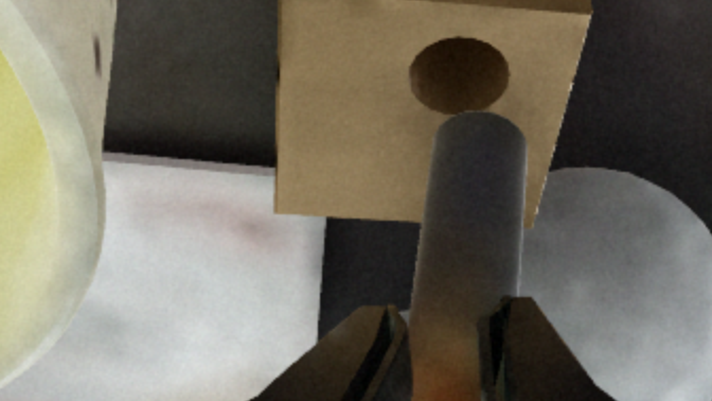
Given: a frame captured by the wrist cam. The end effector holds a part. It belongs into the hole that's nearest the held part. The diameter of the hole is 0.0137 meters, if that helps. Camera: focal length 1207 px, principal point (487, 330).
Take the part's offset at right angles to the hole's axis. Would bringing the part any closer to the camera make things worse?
No
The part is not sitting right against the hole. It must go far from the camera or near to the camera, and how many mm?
Near to the camera, by 3.4 mm.
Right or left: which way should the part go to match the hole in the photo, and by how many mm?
Left, 2.1 mm
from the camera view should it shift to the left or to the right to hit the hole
to the left
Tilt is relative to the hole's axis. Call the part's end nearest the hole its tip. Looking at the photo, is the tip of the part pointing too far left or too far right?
It's pointing too far right.
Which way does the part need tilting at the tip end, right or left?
Left
